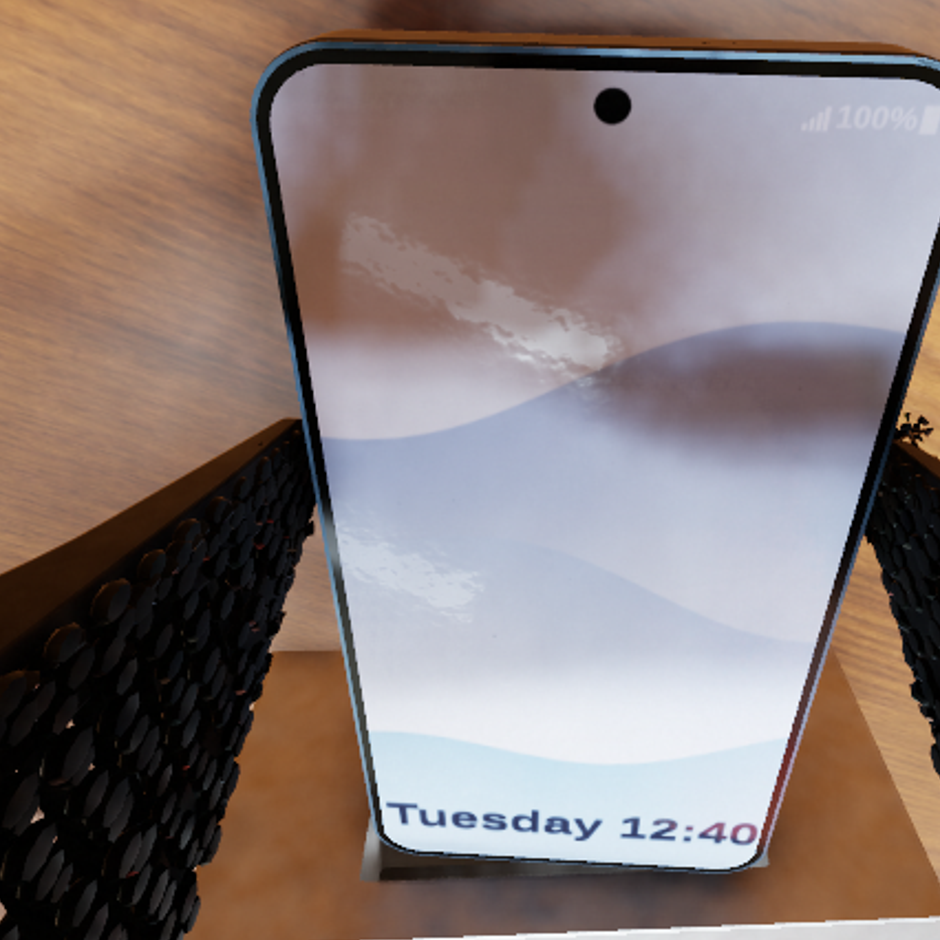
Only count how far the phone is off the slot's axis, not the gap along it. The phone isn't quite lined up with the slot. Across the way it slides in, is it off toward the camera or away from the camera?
toward
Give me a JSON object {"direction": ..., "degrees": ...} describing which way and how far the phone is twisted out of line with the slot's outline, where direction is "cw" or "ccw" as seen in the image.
{"direction": "cw", "degrees": 4.7}
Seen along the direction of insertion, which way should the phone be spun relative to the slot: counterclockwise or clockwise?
It should be spun counterclockwise.
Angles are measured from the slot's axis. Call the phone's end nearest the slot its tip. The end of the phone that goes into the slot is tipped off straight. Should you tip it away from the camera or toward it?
toward
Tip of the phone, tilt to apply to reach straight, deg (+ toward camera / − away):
2.4°
